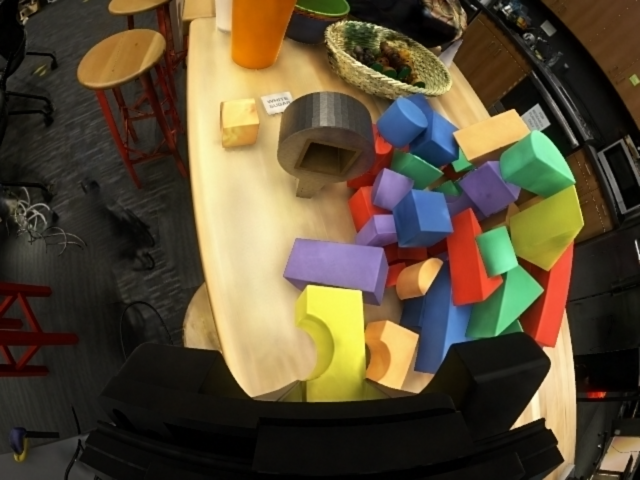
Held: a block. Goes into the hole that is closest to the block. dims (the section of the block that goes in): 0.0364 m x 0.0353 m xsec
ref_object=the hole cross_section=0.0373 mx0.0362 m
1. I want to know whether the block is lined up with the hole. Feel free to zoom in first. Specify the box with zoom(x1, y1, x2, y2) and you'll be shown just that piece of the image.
zoom(40, 50, 420, 430)
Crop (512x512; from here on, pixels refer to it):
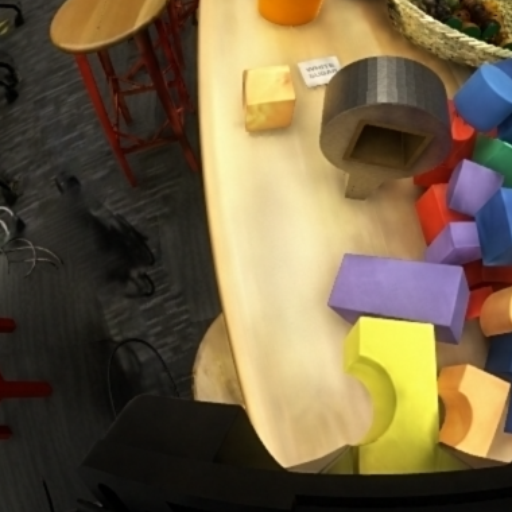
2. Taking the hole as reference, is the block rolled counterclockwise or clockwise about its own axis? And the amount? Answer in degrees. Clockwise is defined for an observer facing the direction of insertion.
Counterclockwise, 1 degree
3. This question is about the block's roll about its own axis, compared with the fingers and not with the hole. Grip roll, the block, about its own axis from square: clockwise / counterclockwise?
Clockwise
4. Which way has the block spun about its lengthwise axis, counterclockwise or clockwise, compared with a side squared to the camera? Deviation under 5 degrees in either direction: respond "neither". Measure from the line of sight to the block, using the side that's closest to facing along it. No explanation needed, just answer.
Clockwise
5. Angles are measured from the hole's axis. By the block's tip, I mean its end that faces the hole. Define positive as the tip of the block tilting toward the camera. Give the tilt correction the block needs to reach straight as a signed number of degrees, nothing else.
13
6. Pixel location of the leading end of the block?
[386, 332]
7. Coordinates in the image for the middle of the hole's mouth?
[386, 147]
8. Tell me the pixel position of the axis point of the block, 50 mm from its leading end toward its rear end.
[387, 432]
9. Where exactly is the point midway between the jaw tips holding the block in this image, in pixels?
[391, 451]
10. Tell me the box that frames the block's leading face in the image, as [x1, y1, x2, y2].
[343, 315, 434, 345]
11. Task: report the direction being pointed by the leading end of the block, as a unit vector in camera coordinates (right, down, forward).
[0.00, -0.85, 0.53]
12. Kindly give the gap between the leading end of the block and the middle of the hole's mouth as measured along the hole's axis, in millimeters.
109.5 mm
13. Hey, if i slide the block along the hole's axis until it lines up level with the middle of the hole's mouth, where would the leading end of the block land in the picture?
[385, 146]
